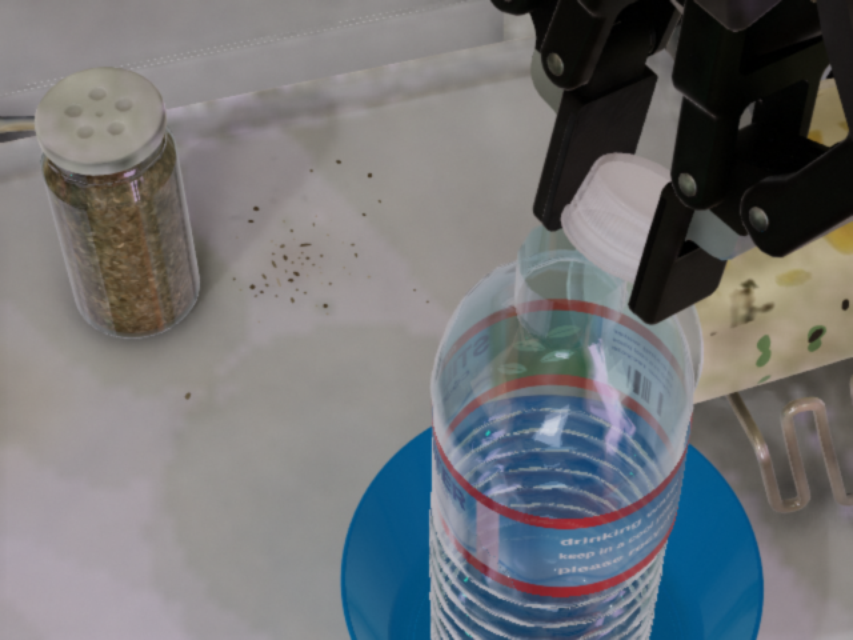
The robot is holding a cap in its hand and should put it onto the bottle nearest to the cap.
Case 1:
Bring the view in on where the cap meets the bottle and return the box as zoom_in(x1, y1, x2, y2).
zoom_in(390, 130, 730, 470)
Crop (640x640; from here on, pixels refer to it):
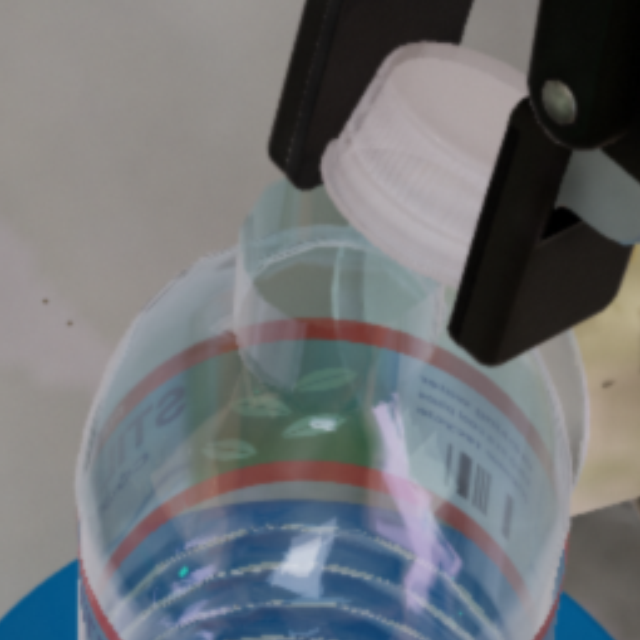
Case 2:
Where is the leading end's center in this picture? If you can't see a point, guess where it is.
[433, 214]
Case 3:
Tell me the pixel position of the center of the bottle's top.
[343, 244]
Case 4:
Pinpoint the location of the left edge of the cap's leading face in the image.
[320, 163]
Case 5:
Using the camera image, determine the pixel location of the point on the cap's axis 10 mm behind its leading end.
[474, 145]
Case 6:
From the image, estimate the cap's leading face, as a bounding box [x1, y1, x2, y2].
[320, 135, 545, 296]
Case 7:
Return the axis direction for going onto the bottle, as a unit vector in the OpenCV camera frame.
[0.02, 0.58, 0.82]
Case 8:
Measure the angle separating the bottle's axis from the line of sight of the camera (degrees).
37
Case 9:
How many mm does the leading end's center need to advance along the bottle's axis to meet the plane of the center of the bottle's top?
14 mm
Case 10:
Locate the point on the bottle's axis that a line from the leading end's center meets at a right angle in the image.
[347, 169]
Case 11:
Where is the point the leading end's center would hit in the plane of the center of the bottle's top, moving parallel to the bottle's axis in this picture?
[426, 288]
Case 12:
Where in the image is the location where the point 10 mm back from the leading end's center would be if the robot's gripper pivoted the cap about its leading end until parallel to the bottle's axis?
[438, 159]
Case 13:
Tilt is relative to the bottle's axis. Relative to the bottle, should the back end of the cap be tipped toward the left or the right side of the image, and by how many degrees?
Toward the left side, 23 degrees
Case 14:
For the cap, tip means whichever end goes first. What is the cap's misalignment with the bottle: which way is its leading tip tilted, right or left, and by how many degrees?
Left, 23 degrees
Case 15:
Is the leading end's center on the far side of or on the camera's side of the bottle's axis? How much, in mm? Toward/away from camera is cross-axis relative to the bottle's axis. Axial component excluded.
5 mm to the camera's side
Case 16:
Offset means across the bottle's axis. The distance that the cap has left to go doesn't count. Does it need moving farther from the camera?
Yes.
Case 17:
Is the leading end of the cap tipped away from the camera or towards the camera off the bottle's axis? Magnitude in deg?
23 degrees towards
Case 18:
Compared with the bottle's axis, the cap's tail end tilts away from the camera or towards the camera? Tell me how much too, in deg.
23 degrees away
